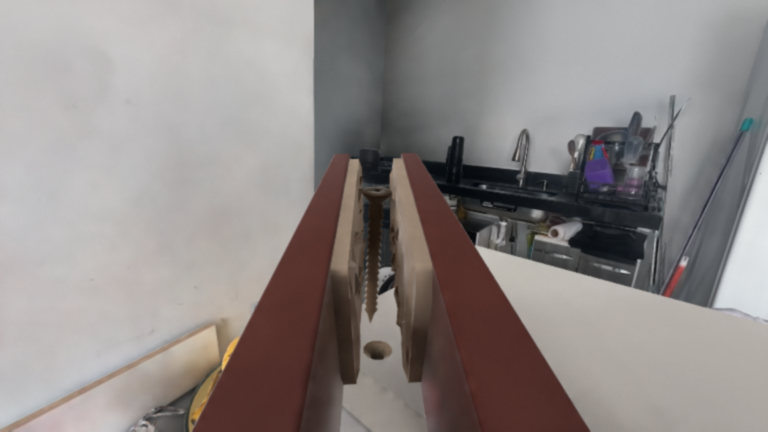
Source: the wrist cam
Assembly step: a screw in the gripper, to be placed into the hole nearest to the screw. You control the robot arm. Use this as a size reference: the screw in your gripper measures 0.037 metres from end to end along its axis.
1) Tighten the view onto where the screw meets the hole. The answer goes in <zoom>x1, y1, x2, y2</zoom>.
<zoom>290, 210, 460, 380</zoom>
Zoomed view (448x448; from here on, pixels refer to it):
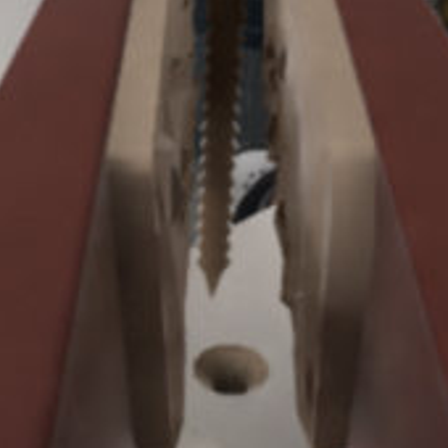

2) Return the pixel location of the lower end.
[211, 299]

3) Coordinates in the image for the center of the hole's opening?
[231, 368]

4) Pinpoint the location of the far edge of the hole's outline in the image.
[231, 347]

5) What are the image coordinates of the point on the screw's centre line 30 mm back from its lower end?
[225, 20]

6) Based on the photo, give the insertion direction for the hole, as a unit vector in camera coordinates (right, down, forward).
[-0.05, 0.97, 0.24]

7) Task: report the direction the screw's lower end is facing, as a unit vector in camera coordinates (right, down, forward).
[-0.06, 0.94, 0.33]

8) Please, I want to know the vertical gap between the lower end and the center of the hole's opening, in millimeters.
6.6 mm

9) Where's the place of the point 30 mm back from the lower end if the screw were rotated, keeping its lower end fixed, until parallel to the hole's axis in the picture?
[225, 11]

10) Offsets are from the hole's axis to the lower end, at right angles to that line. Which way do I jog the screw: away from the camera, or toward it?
toward

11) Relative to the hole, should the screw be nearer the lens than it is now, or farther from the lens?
Nearer

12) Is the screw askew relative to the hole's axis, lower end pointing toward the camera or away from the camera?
away

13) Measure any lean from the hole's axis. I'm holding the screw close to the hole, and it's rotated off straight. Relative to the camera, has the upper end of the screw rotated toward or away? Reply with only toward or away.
toward

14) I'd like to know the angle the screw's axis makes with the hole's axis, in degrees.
5.5 deg
